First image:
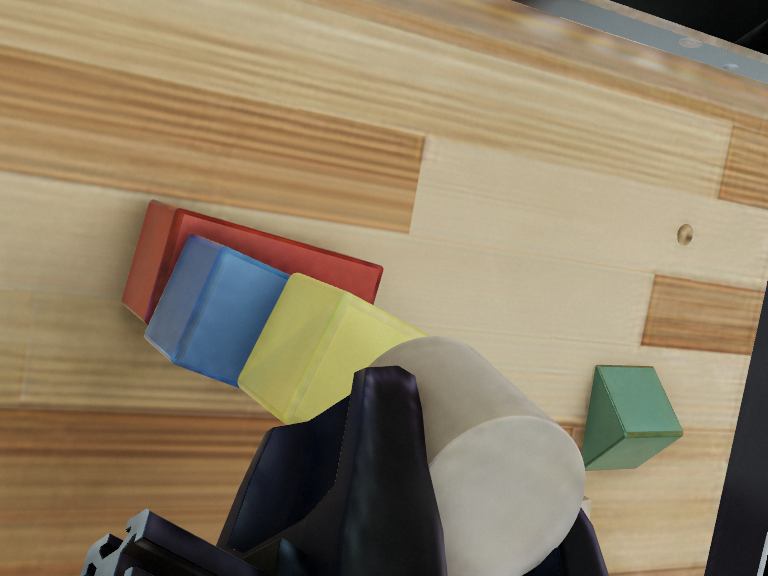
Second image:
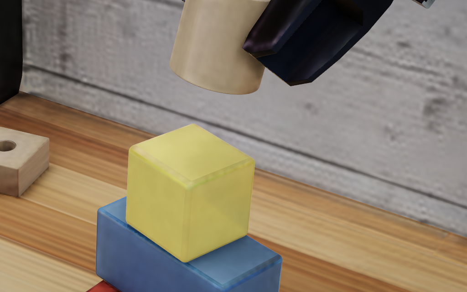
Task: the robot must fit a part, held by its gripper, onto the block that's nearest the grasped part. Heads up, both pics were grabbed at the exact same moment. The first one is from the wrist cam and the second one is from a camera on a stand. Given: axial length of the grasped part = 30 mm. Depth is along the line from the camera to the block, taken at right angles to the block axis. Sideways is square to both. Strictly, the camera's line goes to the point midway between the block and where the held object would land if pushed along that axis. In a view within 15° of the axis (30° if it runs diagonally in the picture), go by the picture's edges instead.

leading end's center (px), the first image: [421, 411]
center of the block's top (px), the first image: [373, 384]
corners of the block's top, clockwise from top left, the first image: [347, 292], [457, 350], [398, 471], [282, 422]
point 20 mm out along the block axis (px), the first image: [423, 412]
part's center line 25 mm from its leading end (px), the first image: [485, 487]
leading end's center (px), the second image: [214, 75]
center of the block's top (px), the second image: [192, 151]
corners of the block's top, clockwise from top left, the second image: [127, 145], [194, 120], [257, 157], [189, 185]
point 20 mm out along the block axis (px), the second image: [196, 95]
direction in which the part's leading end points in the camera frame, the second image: [-0.25, 0.89, 0.38]
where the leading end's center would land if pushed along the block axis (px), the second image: [207, 162]
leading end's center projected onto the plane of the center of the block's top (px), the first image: [344, 368]

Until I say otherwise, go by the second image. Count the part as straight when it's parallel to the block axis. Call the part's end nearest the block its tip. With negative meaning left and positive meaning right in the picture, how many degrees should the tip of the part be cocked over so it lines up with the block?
10°

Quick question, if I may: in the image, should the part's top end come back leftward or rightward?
It should come back 10° leftward.

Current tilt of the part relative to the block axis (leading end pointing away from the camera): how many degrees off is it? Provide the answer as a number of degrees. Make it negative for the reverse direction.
-6

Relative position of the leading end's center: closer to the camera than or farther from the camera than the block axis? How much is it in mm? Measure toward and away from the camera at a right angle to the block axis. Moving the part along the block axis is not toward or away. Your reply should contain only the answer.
closer, 6 mm

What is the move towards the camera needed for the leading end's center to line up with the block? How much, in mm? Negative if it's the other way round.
-6

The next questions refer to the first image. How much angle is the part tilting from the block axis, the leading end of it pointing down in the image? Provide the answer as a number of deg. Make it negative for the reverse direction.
-12
